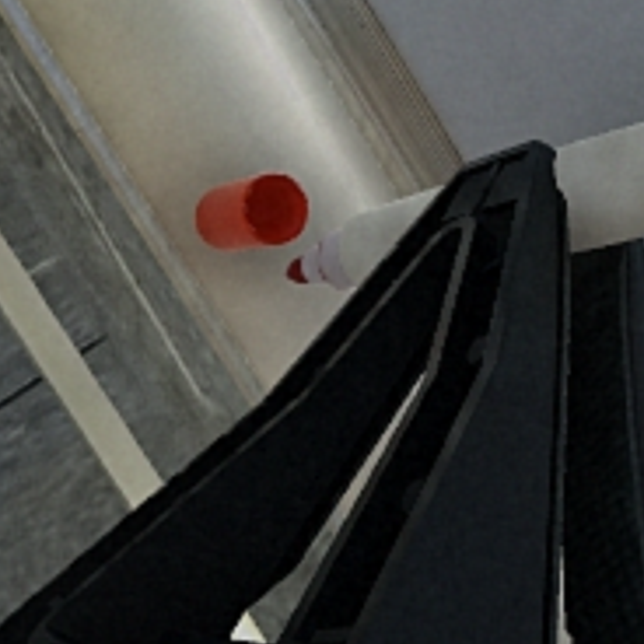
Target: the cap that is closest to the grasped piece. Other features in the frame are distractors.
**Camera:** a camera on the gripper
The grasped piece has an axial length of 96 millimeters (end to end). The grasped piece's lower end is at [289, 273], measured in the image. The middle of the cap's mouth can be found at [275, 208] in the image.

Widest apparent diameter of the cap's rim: 62 px
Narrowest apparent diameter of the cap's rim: 57 px
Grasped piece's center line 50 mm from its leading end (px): [524, 211]
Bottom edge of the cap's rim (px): [278, 239]
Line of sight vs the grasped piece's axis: 33°
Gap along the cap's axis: 1 mm
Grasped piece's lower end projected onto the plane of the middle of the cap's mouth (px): [286, 273]

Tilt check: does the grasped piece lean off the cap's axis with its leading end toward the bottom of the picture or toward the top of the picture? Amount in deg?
Down, 6°

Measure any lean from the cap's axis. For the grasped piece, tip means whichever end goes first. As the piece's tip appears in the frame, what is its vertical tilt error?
Tip tilted down

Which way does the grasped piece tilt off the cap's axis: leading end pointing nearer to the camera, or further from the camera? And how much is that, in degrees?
Nearer, 11°

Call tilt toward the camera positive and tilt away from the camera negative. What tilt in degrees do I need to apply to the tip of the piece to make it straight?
-11°
